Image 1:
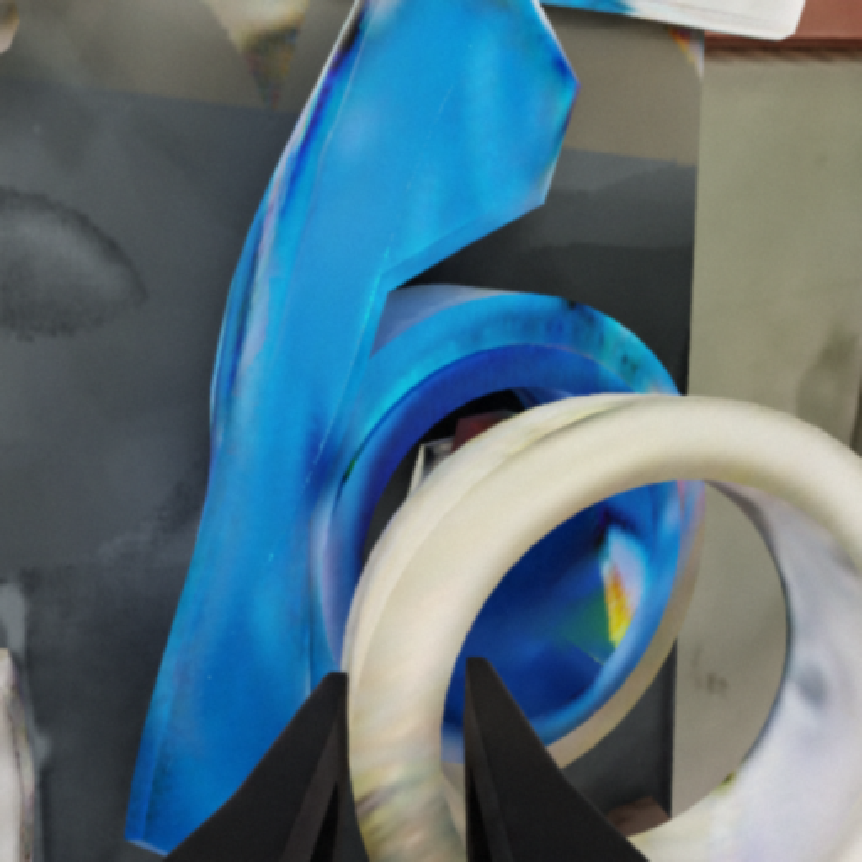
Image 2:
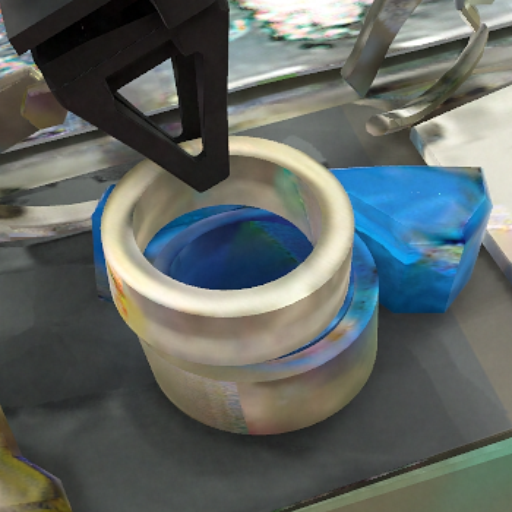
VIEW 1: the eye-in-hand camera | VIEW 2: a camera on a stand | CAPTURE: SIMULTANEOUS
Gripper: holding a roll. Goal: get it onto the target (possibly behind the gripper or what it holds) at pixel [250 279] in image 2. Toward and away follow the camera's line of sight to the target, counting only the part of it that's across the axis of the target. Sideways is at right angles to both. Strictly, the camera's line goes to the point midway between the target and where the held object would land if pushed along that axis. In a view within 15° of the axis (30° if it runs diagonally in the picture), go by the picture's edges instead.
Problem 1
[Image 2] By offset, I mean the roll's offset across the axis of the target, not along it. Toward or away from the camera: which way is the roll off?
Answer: Toward the camera
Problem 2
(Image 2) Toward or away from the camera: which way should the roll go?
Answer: Away from the camera
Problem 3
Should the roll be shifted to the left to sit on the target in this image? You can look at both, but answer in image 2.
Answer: No
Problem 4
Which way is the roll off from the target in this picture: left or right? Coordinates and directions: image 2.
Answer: left
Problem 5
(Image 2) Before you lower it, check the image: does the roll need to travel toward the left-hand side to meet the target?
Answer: No
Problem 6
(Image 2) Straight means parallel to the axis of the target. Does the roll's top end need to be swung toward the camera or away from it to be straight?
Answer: The top end needs to be swung toward the camera.
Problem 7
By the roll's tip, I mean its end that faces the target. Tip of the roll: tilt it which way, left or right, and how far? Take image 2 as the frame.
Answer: 2° to the right
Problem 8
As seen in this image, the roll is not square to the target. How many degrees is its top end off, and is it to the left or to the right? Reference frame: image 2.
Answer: 2 degrees, to the right
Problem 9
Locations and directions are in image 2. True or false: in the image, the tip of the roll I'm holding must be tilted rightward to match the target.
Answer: True
